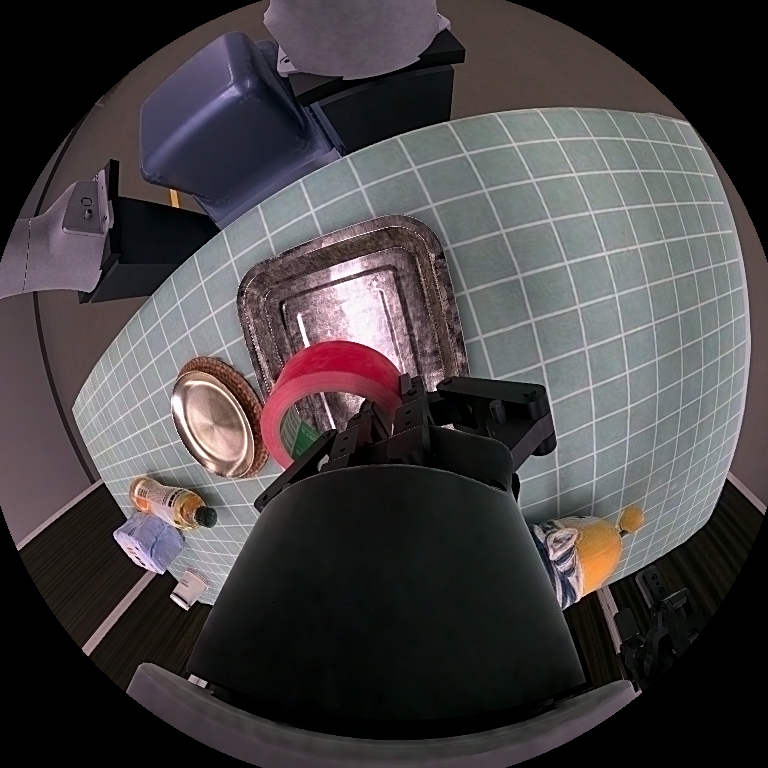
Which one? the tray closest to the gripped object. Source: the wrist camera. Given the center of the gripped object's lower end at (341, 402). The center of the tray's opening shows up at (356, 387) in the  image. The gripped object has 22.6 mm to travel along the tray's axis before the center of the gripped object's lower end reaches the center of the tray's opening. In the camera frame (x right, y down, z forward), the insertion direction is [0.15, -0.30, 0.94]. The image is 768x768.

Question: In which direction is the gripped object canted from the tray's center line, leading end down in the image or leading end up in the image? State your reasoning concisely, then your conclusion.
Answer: Leading end at (341, 402)
30 mm back along its center line: (338, 427)
If it were straight, that would be at (328, 418)
The difference has a component of 9.8 px down in the image
At about 1.35 px/mm, that's 9.8 / 1.35 = 7.3 mm
Its back end leans asin(7.3 / 30) = 14° that way, so its leading end points up in the image
So: Up

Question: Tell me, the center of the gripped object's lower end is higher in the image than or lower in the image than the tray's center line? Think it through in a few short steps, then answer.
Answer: Leading end at (341, 402), tray at (356, 387)
Gap along the axis ≈ 22.6 mm
Pushed straight in, it lands at (349, 392)
Its miss has a component of 5.3 px down in the image
Scale that way ≈ 1.14 px/mm
Offset = 5.3 / 1.14 = 4.6 mm
So: Lower

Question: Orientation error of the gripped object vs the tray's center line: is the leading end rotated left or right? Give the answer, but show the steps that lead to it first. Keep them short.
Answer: Leading end at (341, 402)
30 mm back along its center line: (338, 427)
If it were straight, that would be at (328, 418)
The difference has a component of 8.7 px right
At about 1.41 px/mm, that's 8.7 / 1.41 = 6.2 mm
Its back end leans asin(6.2 / 30) = 12° that way, so its leading end points left
So: Left
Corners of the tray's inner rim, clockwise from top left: (238, 284), (420, 219), (474, 486), (316, 502)
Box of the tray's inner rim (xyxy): [238, 219, 474, 502]
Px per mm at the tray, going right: 1.2
